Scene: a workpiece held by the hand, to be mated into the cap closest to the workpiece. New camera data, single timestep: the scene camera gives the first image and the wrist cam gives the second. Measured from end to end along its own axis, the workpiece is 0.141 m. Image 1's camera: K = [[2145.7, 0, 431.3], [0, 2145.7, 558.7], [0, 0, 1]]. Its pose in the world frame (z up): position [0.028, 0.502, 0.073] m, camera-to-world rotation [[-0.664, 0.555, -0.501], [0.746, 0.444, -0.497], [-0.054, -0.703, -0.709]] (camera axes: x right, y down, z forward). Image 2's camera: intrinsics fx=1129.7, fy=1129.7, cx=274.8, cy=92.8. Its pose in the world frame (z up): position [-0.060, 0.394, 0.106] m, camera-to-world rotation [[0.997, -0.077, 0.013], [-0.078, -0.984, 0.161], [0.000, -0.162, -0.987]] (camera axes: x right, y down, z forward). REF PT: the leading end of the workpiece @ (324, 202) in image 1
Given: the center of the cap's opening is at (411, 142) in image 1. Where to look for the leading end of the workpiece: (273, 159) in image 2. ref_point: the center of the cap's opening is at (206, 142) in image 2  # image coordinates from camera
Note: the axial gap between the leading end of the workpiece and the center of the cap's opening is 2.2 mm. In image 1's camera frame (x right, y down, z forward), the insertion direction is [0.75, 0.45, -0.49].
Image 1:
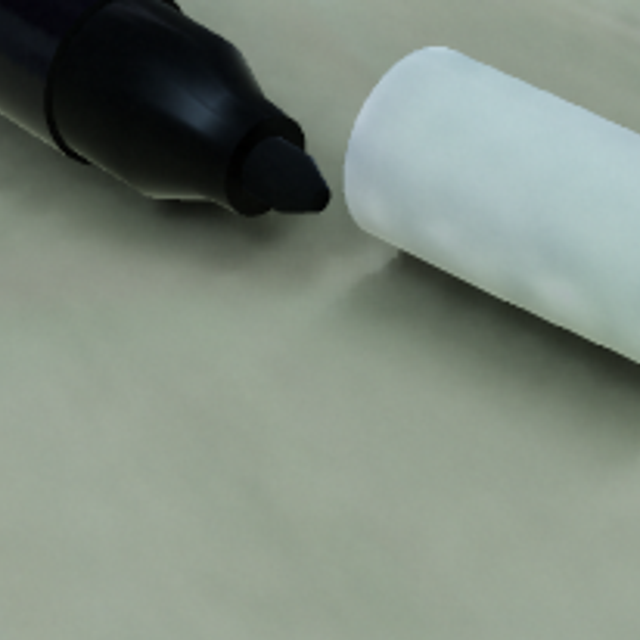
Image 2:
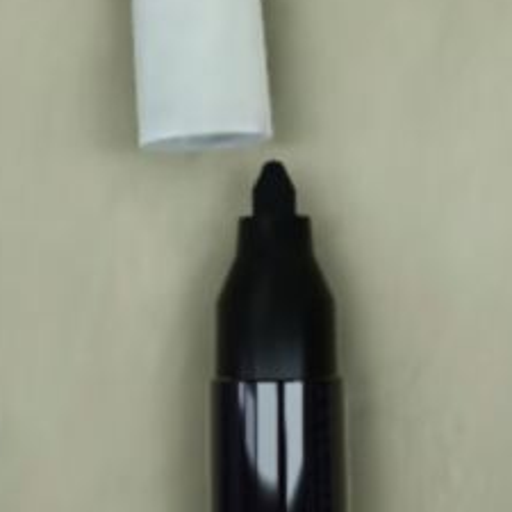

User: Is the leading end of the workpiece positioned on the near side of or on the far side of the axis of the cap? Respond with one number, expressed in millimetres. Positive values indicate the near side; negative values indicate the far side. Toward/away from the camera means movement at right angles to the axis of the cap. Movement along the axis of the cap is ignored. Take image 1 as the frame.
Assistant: 3.5
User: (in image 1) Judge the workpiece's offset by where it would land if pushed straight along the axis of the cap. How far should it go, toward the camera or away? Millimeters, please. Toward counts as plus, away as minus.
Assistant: -3.5 mm
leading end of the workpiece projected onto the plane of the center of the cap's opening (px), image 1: (347, 213)
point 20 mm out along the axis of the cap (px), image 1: (220, 52)
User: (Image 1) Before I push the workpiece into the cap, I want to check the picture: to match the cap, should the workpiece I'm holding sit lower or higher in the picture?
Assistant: higher
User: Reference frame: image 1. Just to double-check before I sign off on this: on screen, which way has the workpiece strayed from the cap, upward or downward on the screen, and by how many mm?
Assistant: Downward, 6.6 mm
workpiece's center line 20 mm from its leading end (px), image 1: (148, 95)
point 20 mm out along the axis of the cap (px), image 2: (219, 329)
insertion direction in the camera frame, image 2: [-0.08, -0.98, 0.16]
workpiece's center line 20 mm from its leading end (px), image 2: (276, 345)
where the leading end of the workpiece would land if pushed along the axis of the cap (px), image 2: (271, 139)
